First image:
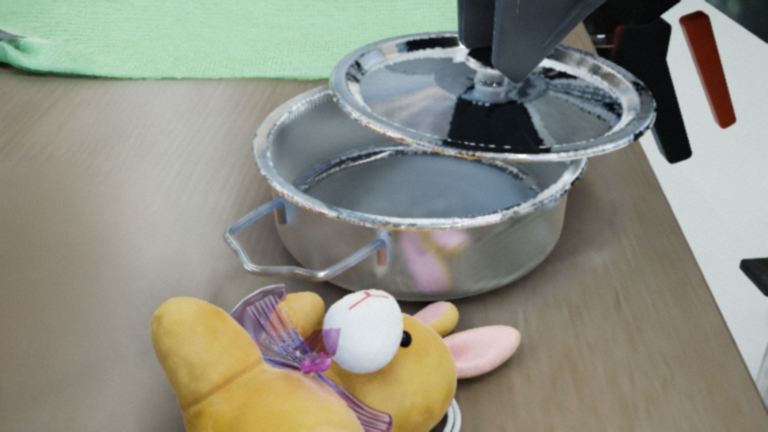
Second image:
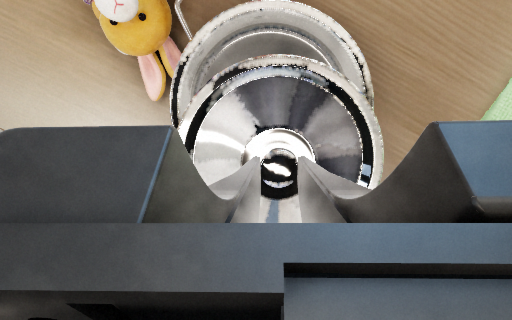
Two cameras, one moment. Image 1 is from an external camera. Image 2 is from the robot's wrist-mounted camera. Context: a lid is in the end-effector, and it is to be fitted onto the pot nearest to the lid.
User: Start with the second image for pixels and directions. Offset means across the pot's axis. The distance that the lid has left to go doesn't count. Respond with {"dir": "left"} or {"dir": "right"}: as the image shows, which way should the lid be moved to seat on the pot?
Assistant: {"dir": "left"}
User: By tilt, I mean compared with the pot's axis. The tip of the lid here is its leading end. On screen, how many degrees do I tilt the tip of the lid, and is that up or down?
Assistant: 3°, down
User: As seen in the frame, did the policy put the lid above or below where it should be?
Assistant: Below
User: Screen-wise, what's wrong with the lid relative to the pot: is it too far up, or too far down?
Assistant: It's too far down on the screen.
